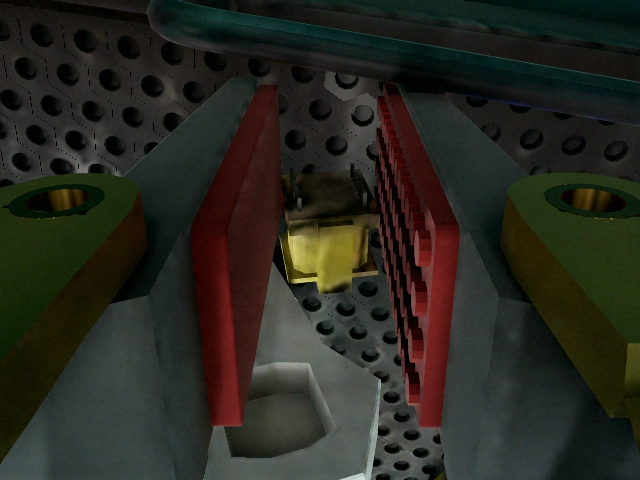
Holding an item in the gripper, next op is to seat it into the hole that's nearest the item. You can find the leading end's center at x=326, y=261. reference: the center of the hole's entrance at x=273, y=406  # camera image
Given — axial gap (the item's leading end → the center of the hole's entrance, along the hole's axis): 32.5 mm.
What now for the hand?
Twist the item 9 degrees counterclockwise, as seen from its rear end. Shift the item 11.2 mm left and 4.1 mm toward the camera. Then push it straight in.

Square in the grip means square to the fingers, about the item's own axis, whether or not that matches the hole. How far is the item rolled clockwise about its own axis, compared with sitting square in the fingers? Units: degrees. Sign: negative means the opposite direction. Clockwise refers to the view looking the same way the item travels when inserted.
-10

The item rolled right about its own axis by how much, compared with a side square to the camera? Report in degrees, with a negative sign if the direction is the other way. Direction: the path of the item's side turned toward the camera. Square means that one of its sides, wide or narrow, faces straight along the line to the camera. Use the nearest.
10
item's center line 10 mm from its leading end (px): x=326, y=214
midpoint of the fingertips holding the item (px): x=327, y=152
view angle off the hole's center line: 41 degrees
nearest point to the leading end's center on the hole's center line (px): x=263, y=279
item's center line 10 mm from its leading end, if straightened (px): x=326, y=214
